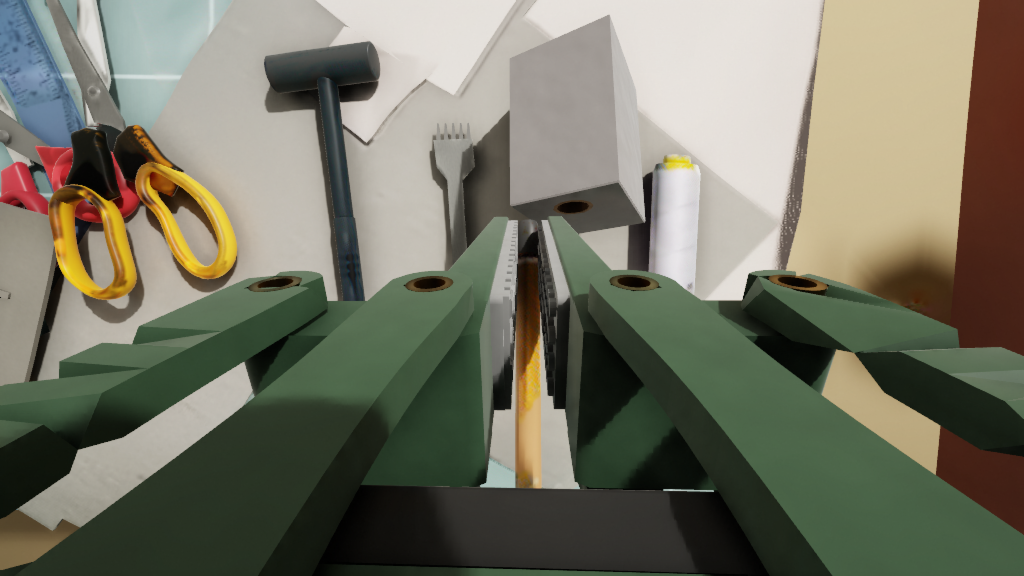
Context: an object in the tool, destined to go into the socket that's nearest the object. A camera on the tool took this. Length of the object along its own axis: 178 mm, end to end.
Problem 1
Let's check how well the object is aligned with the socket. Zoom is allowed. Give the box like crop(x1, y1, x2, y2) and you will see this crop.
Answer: crop(420, 140, 620, 340)
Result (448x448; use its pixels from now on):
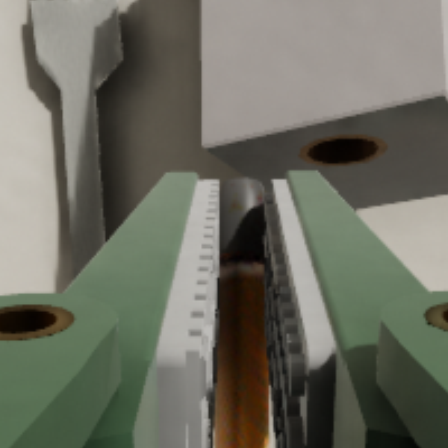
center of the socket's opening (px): (342, 151)
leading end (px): (241, 184)
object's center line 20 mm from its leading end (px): (241, 312)
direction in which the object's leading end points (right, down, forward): [0.01, -0.98, 0.18]
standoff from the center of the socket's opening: 7 mm
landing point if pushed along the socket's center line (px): (240, 140)
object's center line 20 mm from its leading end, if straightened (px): (242, 312)
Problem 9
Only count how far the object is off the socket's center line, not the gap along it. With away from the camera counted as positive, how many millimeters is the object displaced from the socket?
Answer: -6 mm
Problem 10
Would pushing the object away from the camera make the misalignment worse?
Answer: No
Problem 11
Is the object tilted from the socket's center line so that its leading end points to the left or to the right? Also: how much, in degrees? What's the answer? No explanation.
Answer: 1 deg right
